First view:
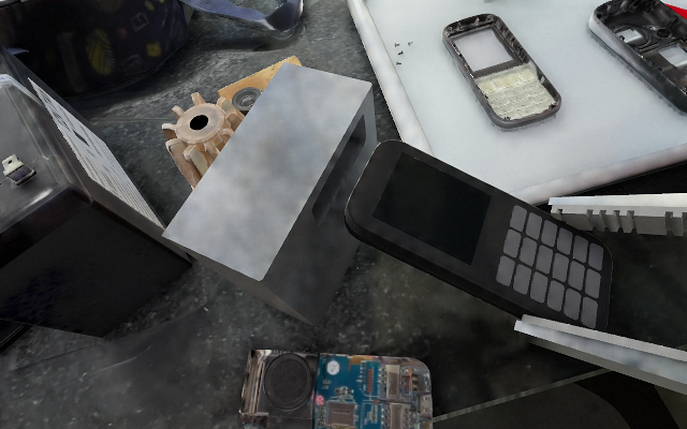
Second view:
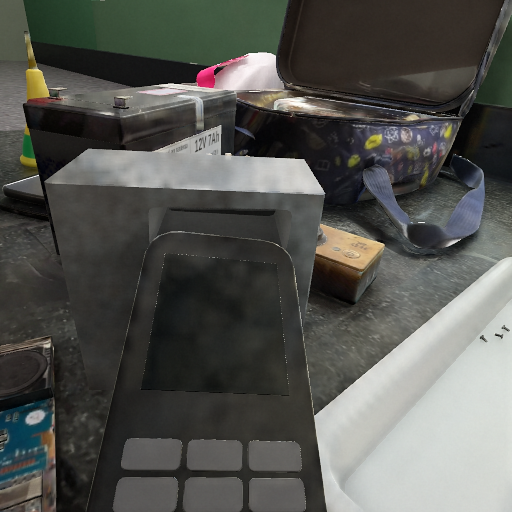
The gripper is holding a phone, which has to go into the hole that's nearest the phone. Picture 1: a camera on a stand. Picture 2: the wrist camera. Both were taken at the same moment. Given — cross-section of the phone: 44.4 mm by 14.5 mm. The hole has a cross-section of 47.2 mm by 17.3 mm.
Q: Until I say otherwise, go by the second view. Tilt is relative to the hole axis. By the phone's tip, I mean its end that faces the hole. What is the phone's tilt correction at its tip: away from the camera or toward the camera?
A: The tip needs 16.9° away from the camera.
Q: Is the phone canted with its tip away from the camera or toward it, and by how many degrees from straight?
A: Tip toward the camera, 16.9°
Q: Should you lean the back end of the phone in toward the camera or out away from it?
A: toward
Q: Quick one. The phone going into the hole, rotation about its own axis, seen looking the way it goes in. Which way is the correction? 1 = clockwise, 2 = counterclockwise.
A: 2
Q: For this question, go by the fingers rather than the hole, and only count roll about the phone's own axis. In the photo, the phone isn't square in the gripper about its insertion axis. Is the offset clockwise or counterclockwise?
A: Clockwise
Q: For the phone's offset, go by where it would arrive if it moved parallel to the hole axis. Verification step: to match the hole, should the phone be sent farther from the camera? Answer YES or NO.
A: NO
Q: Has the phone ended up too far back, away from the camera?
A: Yes
